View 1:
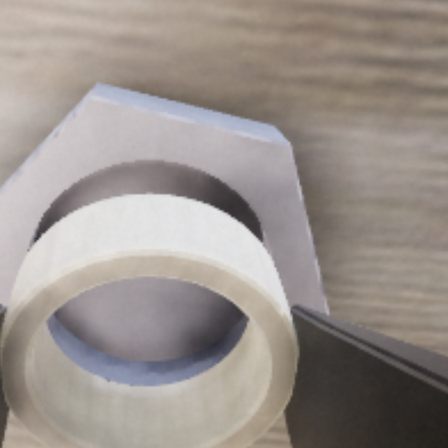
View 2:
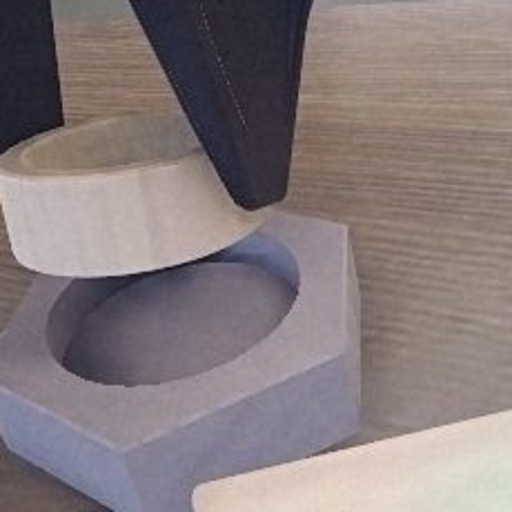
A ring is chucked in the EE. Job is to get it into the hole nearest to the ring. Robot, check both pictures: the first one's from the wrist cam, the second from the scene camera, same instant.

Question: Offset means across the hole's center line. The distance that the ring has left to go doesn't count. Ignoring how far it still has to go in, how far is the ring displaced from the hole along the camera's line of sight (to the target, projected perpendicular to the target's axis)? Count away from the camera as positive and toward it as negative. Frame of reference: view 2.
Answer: -2 mm
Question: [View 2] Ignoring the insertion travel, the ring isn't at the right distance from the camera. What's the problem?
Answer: It's too close to the camera.
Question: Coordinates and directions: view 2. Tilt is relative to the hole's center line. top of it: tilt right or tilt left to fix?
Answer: left
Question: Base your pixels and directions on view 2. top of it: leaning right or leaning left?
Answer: right
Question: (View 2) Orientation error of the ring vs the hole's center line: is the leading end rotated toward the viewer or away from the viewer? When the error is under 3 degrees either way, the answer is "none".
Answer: toward
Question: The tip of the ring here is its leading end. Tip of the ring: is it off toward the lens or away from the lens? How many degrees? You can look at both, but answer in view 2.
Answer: Toward the lens, 9°
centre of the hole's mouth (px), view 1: [149, 279]
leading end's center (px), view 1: [147, 309]
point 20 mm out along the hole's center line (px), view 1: [149, 334]
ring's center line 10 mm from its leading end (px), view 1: [148, 353]
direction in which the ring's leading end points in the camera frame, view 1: [-0.01, -0.49, 0.87]
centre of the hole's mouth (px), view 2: [171, 294]
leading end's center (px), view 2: [142, 223]
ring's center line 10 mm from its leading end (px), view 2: [132, 165]
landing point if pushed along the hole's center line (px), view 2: [167, 303]
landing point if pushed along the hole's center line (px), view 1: [147, 268]
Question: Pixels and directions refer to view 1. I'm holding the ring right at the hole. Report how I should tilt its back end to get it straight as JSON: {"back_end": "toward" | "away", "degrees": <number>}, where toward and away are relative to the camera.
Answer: {"back_end": "toward", "degrees": 11}
